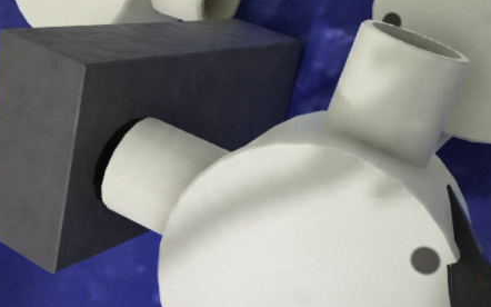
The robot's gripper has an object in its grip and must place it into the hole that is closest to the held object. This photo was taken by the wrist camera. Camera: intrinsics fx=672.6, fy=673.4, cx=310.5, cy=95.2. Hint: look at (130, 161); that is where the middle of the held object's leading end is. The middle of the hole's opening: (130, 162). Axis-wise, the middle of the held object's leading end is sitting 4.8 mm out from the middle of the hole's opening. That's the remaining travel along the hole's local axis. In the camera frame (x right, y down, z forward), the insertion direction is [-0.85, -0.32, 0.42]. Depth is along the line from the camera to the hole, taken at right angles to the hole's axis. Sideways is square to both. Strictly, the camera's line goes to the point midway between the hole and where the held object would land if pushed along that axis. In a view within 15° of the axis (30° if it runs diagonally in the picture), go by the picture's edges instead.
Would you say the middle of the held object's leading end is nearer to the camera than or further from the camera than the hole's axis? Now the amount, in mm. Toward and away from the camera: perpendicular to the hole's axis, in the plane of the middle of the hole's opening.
nearer, 6.9 mm

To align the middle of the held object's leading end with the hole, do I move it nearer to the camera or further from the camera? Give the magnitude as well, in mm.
further, 6.9 mm

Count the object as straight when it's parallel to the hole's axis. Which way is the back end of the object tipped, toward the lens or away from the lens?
Away from the lens

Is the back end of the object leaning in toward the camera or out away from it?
away
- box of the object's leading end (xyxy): [100, 116, 158, 206]
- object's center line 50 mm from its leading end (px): (311, 247)
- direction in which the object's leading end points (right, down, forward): [-0.90, -0.39, 0.19]
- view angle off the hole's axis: 54°
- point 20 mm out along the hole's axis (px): (190, 191)
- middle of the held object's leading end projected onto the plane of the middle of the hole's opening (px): (116, 154)
